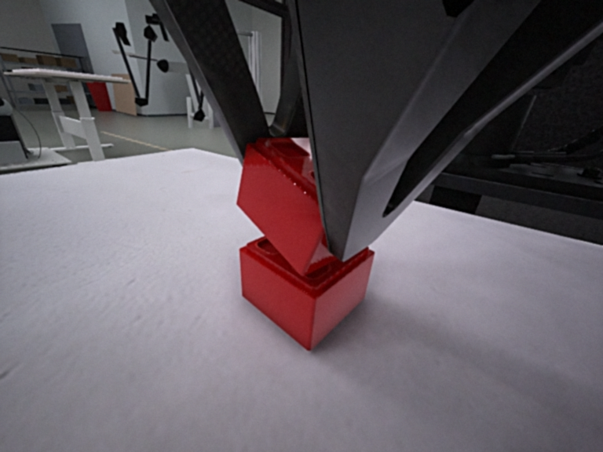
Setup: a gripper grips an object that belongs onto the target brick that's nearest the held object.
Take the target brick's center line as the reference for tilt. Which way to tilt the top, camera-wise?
Away from the camera.

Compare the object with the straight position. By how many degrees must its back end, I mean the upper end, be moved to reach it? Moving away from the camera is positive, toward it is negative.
+9°

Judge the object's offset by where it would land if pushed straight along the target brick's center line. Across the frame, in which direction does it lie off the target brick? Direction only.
left

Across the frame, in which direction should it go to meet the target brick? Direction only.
right

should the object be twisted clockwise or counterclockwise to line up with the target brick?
counterclockwise

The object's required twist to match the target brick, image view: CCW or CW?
CCW

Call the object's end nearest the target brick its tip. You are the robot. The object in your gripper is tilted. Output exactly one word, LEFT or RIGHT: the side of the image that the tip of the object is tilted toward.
LEFT

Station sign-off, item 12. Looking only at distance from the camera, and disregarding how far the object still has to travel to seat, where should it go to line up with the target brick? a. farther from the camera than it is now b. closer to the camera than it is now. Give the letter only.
b

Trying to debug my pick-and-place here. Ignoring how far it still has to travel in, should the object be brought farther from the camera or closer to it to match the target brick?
Closer

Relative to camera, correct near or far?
Near
